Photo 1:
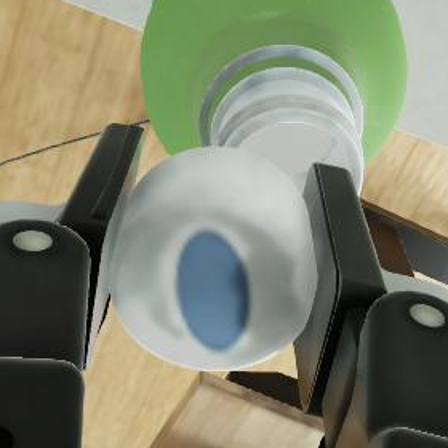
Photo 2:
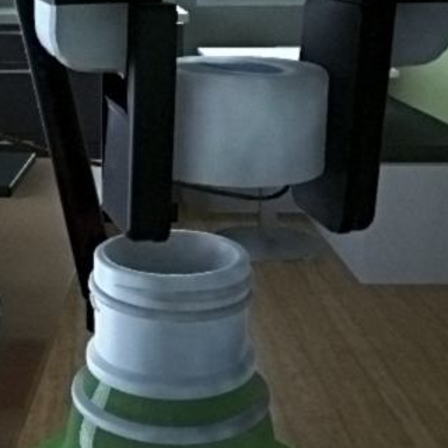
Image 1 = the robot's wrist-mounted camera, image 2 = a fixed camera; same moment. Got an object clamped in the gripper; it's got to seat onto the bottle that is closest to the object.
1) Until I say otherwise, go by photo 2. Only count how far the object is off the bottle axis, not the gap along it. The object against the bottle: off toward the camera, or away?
away
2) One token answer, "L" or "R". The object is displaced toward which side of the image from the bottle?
R
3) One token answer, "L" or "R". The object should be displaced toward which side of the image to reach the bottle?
L
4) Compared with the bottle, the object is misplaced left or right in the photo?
Right
